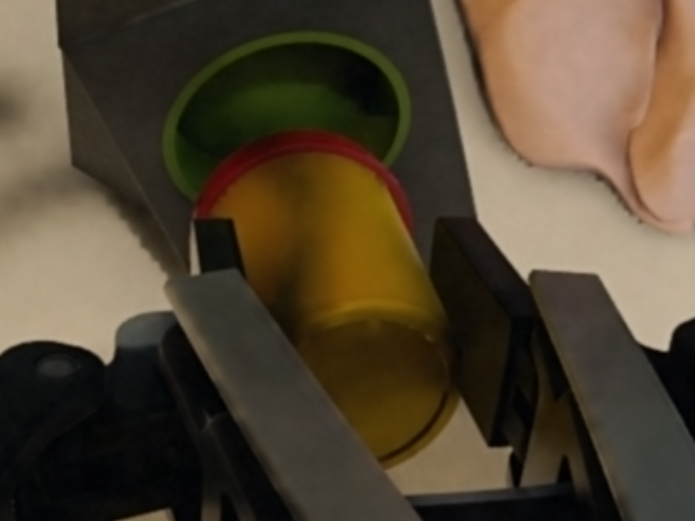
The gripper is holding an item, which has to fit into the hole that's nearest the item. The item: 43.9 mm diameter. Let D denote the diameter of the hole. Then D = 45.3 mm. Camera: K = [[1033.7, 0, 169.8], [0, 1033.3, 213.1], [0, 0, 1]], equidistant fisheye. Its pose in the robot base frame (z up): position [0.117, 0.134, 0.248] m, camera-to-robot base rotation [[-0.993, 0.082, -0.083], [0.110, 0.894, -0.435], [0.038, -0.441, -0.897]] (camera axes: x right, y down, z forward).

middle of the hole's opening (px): [288, 134]
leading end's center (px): [294, 222]
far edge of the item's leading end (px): [319, 303]
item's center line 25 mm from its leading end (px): [318, 289]
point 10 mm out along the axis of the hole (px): [299, 169]
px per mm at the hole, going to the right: 5.1
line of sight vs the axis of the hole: 44 degrees
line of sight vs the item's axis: 31 degrees
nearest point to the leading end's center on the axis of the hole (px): [297, 164]
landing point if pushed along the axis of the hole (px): [286, 193]
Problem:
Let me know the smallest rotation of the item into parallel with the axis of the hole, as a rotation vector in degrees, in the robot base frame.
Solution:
[-18, -1, 2]
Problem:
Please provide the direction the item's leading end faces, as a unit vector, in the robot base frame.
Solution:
[-0.04, -0.81, -0.58]
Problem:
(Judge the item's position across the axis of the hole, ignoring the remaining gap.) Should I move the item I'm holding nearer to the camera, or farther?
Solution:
I should move it nearer.
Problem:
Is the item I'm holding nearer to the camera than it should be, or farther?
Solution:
It's farther than it should be.
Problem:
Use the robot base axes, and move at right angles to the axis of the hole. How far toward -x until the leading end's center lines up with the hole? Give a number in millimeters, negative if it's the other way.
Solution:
-0.9
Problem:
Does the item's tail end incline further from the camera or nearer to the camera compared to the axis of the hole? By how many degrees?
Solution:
17 degrees nearer
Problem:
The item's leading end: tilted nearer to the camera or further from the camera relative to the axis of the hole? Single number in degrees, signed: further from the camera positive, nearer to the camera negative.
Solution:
+17
